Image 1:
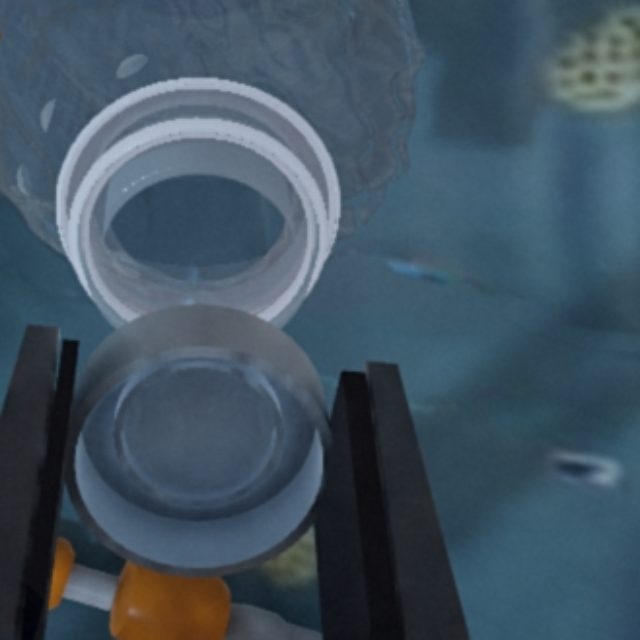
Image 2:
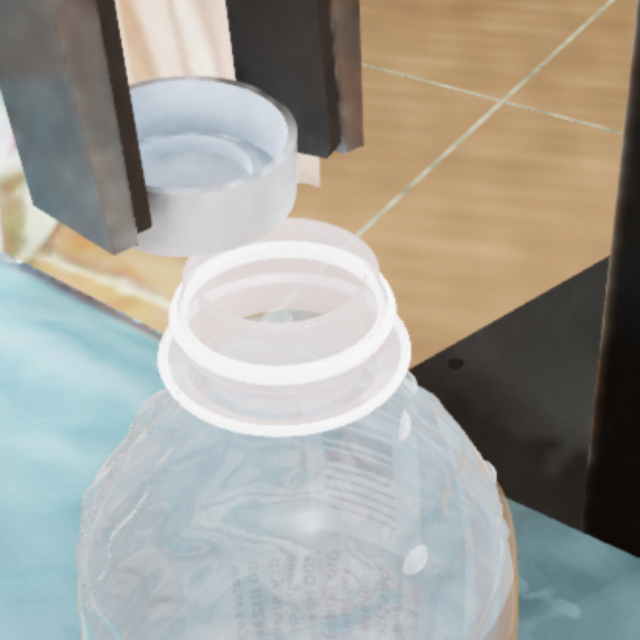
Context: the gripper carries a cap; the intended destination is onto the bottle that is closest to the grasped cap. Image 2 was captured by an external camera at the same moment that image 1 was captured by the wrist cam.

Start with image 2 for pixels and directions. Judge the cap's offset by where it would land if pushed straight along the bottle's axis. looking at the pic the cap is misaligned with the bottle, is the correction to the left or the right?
to the right

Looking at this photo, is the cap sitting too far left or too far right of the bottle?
It's sitting too far left.

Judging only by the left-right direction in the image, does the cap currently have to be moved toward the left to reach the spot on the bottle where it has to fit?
No

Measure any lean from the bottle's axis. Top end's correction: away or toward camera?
away

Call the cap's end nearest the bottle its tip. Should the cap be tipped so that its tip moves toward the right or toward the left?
Its tip should move toward the right.

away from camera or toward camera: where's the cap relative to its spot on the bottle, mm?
away from camera, 15 mm
